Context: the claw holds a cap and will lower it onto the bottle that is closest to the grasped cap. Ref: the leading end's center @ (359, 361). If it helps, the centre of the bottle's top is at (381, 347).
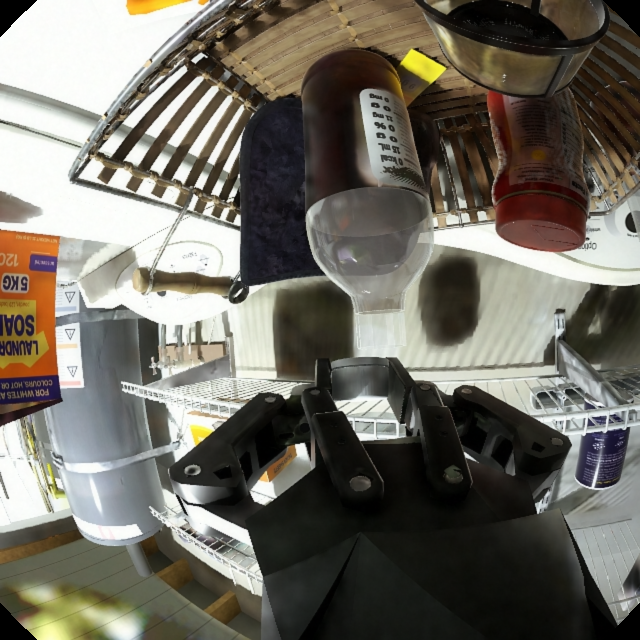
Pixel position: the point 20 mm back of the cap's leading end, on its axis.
(361, 399)
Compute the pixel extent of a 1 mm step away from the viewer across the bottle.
0.1
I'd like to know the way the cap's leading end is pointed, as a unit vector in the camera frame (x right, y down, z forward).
[-0.03, -0.95, 0.30]
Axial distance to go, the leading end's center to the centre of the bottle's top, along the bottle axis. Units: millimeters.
7 mm
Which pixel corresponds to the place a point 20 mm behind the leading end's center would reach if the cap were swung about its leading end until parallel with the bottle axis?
(361, 398)
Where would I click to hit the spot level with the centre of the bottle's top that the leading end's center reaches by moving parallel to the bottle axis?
(358, 348)
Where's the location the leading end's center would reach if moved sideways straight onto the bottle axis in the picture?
(382, 361)
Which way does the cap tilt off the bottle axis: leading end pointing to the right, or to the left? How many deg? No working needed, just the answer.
0 degrees
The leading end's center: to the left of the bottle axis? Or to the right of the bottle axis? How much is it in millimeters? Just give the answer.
Left, 12 mm
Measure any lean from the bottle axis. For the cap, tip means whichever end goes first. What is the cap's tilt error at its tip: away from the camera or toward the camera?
The tip is off by 15° away from the camera.
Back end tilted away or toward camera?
toward
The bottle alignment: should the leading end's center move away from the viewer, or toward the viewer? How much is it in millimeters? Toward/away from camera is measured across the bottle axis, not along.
Hard to tell from this view: probably between 25 mm toward and 3 mm away. A closer look or another angle would help.
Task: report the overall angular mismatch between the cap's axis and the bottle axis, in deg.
15 degrees
